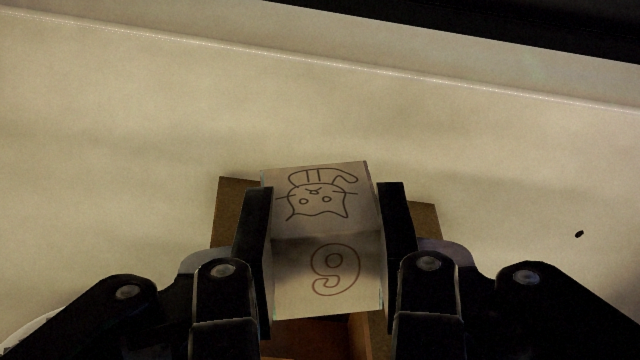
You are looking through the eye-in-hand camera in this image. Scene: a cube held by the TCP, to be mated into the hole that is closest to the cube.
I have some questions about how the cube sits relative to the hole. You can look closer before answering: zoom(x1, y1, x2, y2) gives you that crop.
zoom(180, 130, 410, 360)
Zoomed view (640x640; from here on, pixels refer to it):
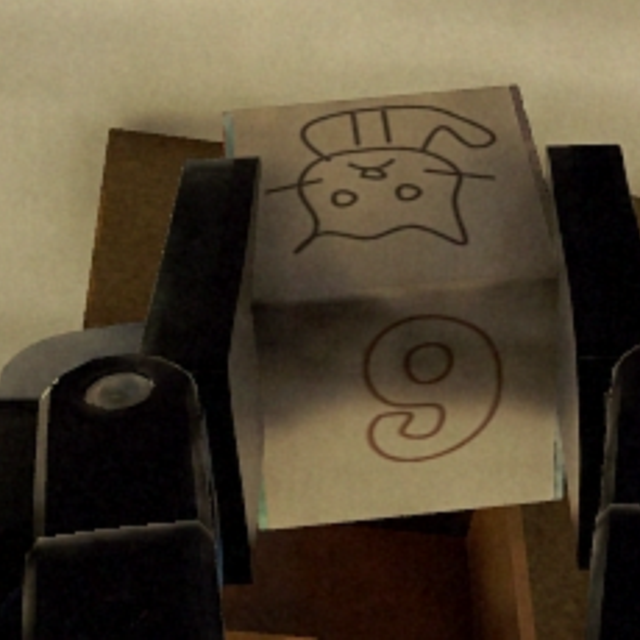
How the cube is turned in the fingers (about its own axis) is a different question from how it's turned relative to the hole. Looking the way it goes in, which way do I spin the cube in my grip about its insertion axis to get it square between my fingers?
Clockwise
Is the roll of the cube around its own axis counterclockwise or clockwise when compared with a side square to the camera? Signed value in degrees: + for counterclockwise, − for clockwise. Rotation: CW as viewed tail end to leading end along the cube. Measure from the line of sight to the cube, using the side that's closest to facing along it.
5
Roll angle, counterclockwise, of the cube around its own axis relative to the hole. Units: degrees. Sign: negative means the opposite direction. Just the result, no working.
4
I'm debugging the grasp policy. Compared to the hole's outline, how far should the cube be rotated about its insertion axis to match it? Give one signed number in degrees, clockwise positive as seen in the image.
4°
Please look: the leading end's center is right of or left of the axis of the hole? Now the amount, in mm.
left, 0.5 mm
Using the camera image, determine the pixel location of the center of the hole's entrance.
(368, 526)
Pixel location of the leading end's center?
(395, 410)
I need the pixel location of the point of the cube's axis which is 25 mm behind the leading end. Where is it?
(386, 223)
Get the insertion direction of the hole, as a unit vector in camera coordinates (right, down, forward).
[-0.19, 0.78, 0.60]
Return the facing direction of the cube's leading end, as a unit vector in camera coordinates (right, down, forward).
[0.03, 0.80, 0.60]
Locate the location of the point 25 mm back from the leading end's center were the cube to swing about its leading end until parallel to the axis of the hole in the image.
(445, 227)
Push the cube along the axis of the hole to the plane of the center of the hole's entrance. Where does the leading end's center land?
(363, 525)
